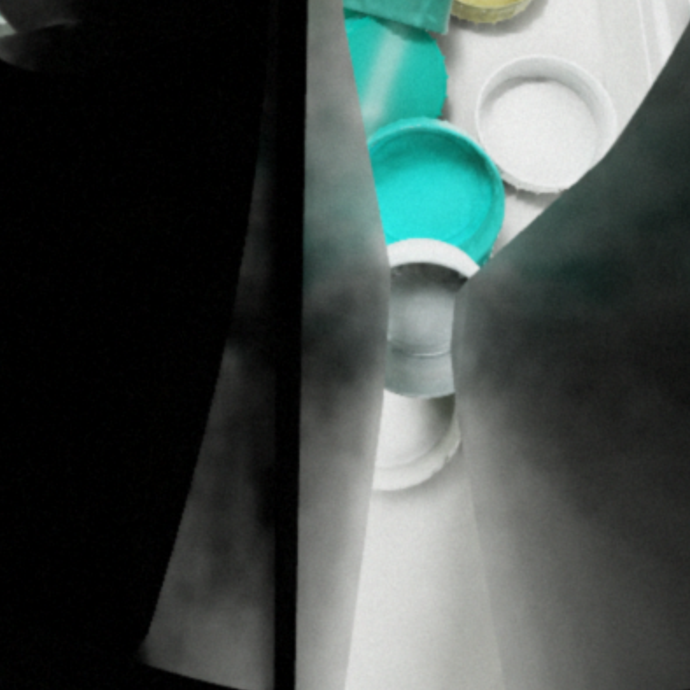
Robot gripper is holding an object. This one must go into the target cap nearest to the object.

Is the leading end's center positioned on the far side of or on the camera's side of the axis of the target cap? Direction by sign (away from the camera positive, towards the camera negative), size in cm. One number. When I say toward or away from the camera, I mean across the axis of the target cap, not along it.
0.50
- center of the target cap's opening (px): (420, 206)
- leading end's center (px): (421, 297)
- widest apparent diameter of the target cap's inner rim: 159 px
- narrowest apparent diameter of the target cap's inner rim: 147 px
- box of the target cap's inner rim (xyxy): [342, 129, 501, 279]
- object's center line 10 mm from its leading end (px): (421, 330)
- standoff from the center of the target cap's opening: 2.95 cm
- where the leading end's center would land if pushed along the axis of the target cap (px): (421, 225)
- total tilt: 0°
